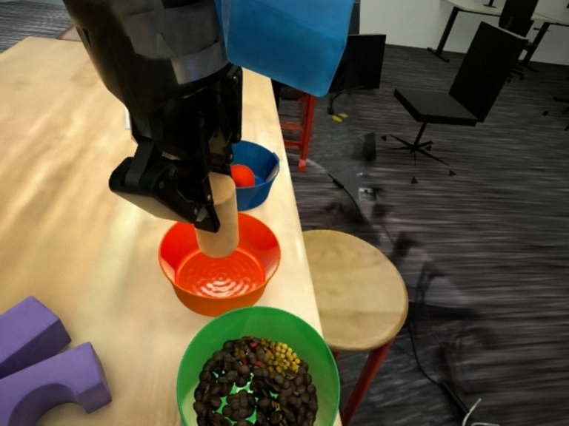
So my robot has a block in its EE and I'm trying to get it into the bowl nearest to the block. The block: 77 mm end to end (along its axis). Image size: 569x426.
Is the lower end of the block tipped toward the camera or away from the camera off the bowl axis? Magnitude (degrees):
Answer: Away, 11°
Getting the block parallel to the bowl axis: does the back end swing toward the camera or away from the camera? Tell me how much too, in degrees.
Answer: Away, 11°
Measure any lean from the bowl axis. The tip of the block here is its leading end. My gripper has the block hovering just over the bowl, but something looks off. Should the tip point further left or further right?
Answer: Further left.
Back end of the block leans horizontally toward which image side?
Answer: Left
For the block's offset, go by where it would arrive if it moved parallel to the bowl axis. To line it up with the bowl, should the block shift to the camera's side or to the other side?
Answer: the other side
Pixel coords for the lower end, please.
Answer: (218, 241)
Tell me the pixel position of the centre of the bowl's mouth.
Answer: (221, 248)
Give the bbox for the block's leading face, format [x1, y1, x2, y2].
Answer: [198, 224, 239, 258]
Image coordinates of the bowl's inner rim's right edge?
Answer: (279, 248)
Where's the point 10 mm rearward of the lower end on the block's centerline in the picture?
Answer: (217, 235)
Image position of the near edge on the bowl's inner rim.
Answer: (221, 297)
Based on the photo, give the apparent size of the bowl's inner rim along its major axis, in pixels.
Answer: 118 px
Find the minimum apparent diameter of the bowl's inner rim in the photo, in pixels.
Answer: 86 px
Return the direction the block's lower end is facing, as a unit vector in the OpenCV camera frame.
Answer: [-0.06, 0.60, 0.79]
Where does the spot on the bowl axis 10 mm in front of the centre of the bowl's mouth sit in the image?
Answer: (222, 241)
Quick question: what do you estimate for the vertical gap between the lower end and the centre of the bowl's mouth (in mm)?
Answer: 19 mm
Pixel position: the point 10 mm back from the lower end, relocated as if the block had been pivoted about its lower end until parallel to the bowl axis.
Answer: (218, 233)
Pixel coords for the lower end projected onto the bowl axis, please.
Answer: (222, 235)
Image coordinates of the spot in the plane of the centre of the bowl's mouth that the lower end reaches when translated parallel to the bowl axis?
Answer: (218, 254)
